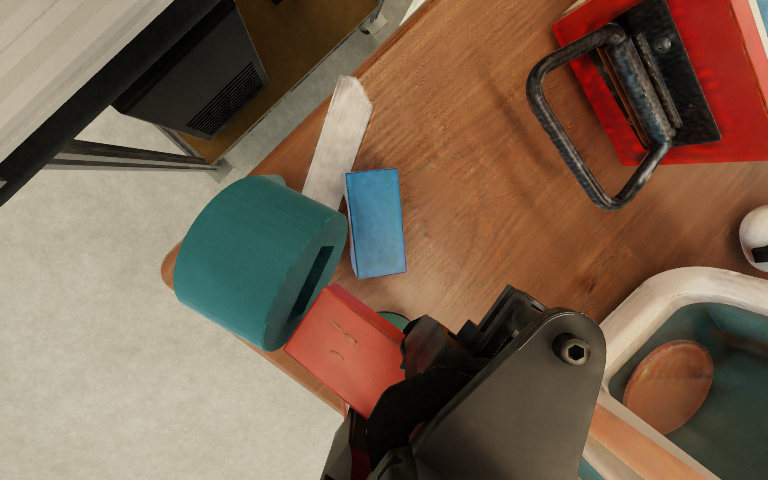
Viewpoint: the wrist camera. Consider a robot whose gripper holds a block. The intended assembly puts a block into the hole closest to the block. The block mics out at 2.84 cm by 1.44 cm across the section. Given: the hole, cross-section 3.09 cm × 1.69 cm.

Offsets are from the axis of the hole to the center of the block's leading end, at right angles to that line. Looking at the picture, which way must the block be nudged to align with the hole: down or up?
Up
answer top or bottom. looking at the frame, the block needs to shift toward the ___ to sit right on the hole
top
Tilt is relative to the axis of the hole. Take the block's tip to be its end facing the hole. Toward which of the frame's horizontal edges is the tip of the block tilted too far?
Toward the top edge
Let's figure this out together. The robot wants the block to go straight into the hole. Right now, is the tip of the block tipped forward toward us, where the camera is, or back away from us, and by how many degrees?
Back away from us, 2 degrees.
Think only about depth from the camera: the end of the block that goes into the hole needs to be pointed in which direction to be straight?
Toward the camera
